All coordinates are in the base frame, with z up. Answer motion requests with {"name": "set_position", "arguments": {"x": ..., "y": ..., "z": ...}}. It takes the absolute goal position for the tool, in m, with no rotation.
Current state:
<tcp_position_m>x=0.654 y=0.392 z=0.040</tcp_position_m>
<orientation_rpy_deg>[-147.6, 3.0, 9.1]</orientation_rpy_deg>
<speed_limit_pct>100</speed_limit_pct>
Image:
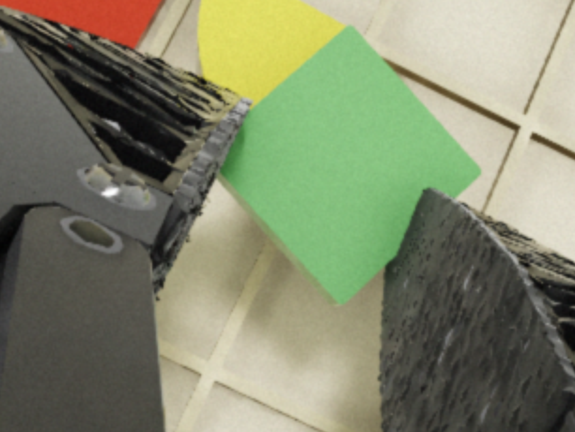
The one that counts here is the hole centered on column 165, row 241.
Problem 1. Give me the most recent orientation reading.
[-147.6, 3.0, 9.1]
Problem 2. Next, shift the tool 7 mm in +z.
{"name": "set_position", "arguments": {"x": 0.654, "y": 0.392, "z": 0.047}}
